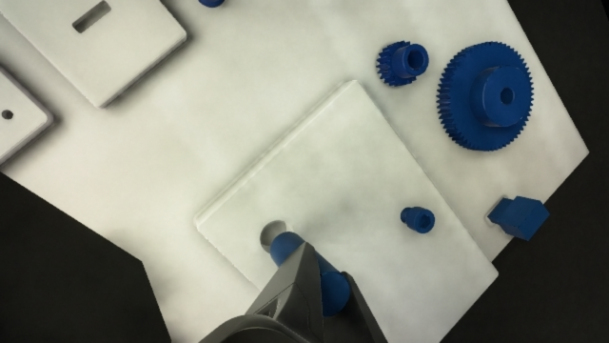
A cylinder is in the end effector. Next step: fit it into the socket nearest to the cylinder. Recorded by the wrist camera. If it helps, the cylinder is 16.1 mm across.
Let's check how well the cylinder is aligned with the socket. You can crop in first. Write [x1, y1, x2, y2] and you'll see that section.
[250, 210, 360, 320]
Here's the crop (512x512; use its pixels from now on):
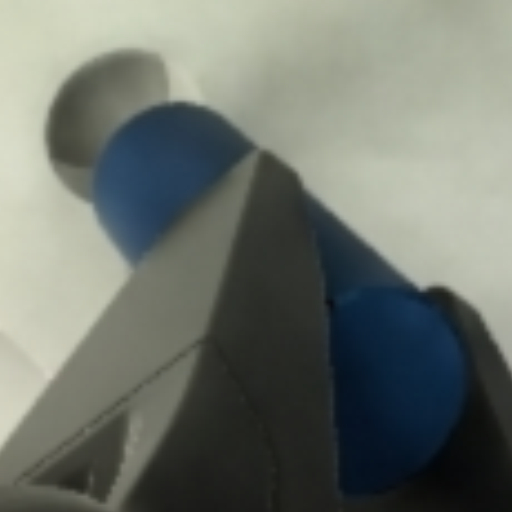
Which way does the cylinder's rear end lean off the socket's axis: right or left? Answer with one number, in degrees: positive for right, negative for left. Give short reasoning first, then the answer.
Leading end at (170, 180)
30 mm back along its center line: (277, 295)
If it were straight, that would be at (270, 291)
The difference has a component of 7.2 px right
At about 11.7 px/mm, that's 7.2 / 11.7 = 0.6 mm
Its rear end leans asin(0.6 / 30) = 1° that way, so its leading end points left
=> 1
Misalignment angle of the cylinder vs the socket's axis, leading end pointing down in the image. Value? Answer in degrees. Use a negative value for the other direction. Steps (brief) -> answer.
Leading end at (170, 180)
30 mm back along its center line: (277, 295)
If it were straight, that would be at (270, 291)
The difference has a component of 5.0 px down in the image
At about 11.68 px/mm, that's 5.0 / 11.68 = 0.4 mm
Its rear end leans asin(0.4 / 30) = 1° that way, so its leading end points up in the image
=> -1
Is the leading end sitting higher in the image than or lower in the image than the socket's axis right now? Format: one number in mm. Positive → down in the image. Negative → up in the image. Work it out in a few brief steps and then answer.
Leading end at (170, 180), socket at (126, 129)
Gap along the axis ≈ 12.8 mm
Pushed straight in, it lands at (137, 143)
Its miss has a component of 14.8 px down in the image
Scale that way ≈ 9.29 px/mm
Offset = 14.8 / 9.29 = 1.6 mm
=> 1.6
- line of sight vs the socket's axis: 22°
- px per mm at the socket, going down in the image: 9.3
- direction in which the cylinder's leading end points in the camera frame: [-0.33, -0.13, 0.93]
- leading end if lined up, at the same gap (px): (159, 165)
